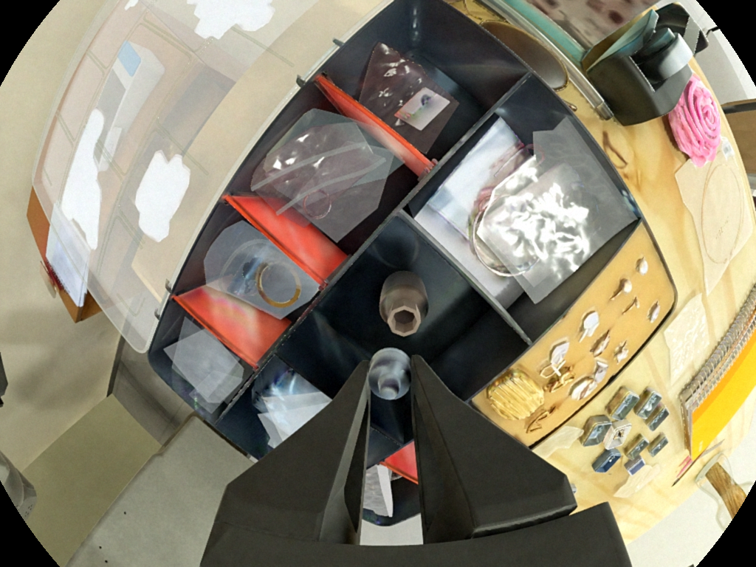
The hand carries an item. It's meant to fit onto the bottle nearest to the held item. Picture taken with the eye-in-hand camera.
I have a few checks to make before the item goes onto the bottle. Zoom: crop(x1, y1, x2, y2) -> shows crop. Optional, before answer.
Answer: crop(310, 300, 460, 450)
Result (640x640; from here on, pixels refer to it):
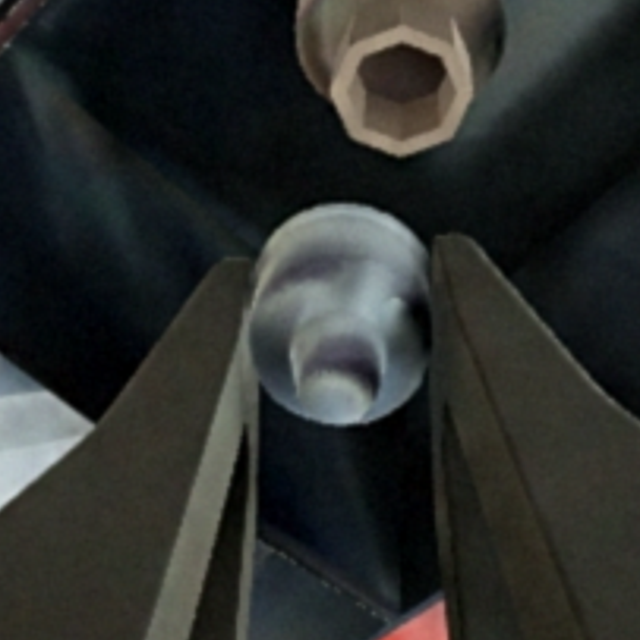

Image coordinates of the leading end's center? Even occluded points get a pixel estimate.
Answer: x=345, y=289

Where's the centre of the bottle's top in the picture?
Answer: x=401, y=92

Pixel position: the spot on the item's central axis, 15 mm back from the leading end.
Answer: x=341, y=356

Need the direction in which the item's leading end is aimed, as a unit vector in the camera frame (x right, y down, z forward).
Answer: [0.06, -0.09, 0.99]

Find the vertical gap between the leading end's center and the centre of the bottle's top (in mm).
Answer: 6

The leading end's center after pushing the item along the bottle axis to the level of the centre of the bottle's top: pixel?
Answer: x=348, y=254

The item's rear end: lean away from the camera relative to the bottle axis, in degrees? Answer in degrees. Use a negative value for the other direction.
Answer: -11

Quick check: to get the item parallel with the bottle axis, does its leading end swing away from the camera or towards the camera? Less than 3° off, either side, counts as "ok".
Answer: Towards

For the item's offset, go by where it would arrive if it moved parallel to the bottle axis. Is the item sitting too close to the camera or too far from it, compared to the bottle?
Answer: Too far

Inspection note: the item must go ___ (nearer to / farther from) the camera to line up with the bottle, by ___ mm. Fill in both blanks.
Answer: Nearer to, 17 mm
